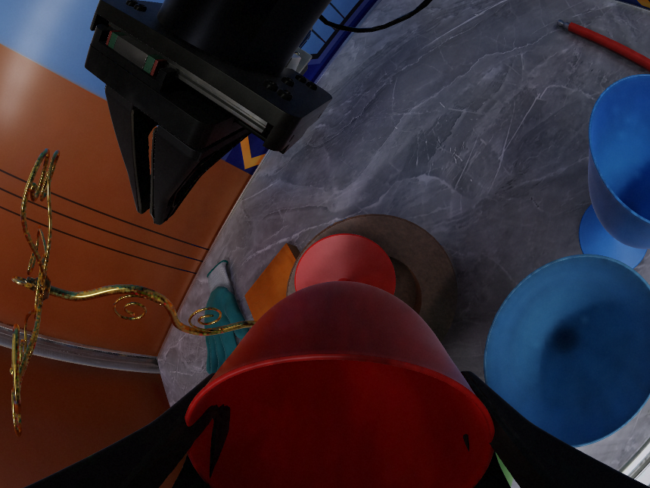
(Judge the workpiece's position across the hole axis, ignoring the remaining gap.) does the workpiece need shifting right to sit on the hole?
yes
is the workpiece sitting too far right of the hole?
no
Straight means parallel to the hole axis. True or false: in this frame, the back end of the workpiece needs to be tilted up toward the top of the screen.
True
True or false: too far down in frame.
False
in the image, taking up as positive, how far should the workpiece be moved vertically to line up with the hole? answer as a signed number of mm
-20 mm
